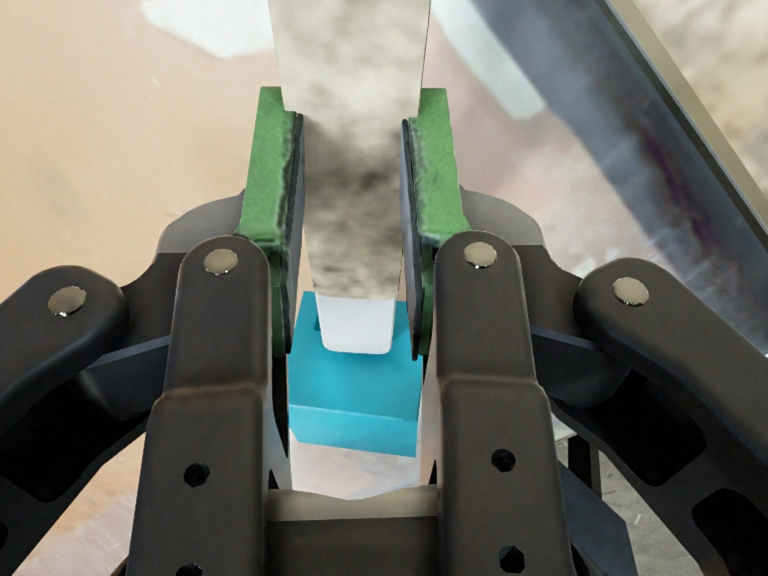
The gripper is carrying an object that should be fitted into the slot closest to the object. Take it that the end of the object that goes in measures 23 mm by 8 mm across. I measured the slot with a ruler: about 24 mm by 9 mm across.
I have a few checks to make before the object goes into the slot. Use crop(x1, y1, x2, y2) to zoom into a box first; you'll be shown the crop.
crop(220, 150, 500, 430)
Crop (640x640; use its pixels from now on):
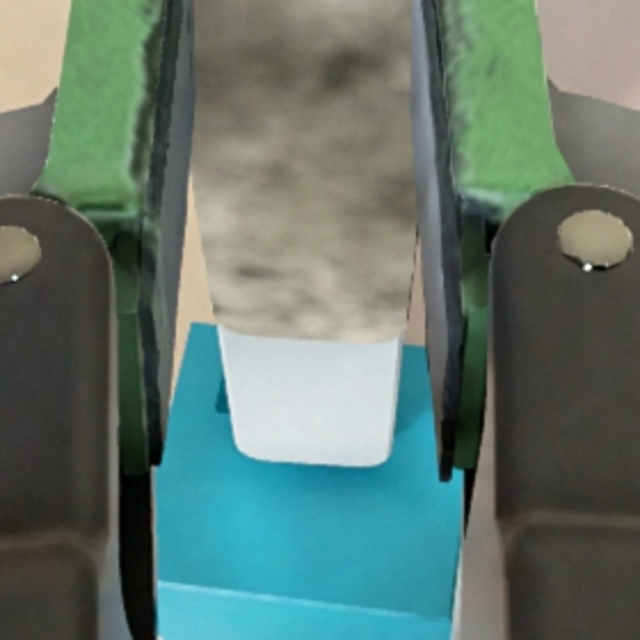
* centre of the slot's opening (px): (293, 395)
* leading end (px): (315, 440)
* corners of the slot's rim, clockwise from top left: (224, 362), (371, 378), (363, 429), (213, 412)
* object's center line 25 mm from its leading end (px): (313, 365)
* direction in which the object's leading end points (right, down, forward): [-0.03, 0.49, 0.87]
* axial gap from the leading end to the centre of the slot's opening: 4 mm
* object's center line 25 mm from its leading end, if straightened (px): (301, 363)
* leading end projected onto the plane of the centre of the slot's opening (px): (317, 452)
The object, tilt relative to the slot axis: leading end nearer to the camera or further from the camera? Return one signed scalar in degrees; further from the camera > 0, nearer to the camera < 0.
2
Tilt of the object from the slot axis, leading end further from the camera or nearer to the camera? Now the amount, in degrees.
2 deg further
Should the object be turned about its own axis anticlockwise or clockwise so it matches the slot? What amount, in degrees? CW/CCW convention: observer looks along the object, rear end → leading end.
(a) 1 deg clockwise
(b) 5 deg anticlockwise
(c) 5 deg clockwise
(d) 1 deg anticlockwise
c
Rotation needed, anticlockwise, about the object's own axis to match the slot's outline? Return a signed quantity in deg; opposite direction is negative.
-5
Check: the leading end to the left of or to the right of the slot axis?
right
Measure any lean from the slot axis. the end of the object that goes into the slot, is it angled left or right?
left
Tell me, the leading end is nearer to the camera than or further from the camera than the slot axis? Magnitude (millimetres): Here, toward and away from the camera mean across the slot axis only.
11 mm nearer
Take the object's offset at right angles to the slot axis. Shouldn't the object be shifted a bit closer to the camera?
No
